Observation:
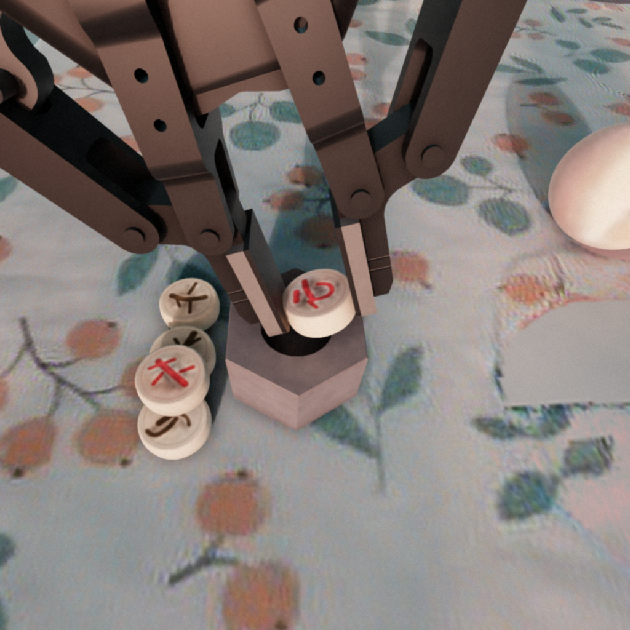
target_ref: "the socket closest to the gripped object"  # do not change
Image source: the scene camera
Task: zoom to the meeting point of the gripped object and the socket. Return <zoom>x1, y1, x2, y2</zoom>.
<zoom>220, 240, 410, 430</zoom>
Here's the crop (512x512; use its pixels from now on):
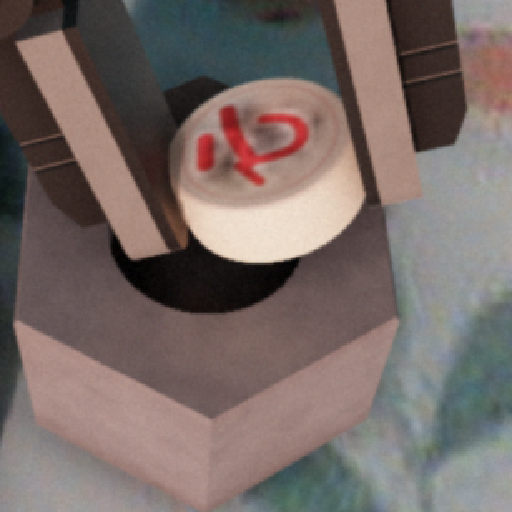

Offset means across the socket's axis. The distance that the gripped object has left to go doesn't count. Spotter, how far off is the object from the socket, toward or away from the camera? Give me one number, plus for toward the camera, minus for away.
-3 mm

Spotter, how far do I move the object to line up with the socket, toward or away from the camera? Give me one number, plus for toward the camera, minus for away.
+3 mm

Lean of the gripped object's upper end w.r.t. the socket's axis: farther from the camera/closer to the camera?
farther

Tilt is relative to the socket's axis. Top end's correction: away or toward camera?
toward

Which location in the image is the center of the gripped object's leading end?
(277, 194)

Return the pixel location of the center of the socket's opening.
(207, 228)

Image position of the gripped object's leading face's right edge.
(369, 182)

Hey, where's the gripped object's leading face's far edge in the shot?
(284, 129)

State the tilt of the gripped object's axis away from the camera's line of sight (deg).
46

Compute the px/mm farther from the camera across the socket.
6.2

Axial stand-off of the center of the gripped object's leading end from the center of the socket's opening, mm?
5 mm

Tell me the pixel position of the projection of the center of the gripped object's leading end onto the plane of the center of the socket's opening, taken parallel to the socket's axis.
(274, 216)

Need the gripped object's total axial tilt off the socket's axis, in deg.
19
